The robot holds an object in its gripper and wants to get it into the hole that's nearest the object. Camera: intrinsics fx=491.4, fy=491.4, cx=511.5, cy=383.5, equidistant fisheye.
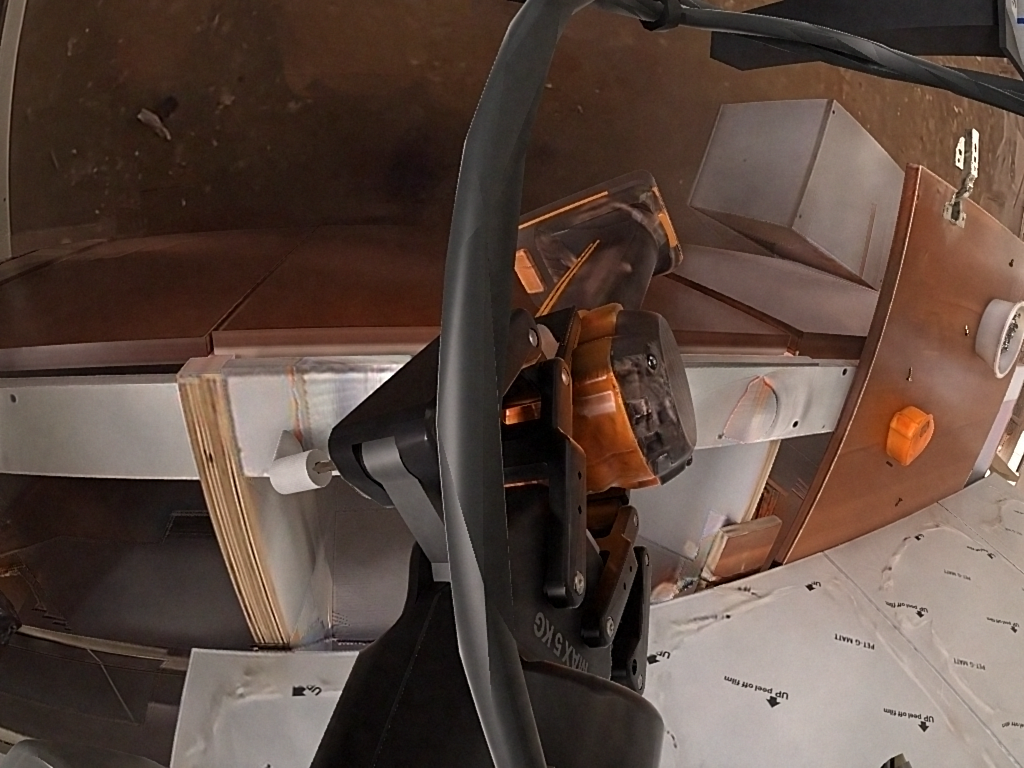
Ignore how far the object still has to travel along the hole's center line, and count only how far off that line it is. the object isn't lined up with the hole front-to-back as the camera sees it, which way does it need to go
back, away from the camera
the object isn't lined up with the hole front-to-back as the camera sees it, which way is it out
forward, toward the camera
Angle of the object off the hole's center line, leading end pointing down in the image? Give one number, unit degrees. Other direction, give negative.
-1
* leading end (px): [313, 469]
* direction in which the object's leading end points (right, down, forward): [-0.86, 0.25, 0.44]
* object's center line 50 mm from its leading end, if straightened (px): [382, 452]
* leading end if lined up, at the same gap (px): [323, 467]
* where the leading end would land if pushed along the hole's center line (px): [309, 470]
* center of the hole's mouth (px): [319, 467]
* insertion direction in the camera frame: [-0.91, 0.26, 0.34]
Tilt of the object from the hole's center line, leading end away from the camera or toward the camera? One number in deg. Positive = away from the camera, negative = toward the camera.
7
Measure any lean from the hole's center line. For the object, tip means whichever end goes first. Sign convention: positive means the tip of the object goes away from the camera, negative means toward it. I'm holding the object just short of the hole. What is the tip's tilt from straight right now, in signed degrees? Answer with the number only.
7
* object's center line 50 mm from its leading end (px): [375, 455]
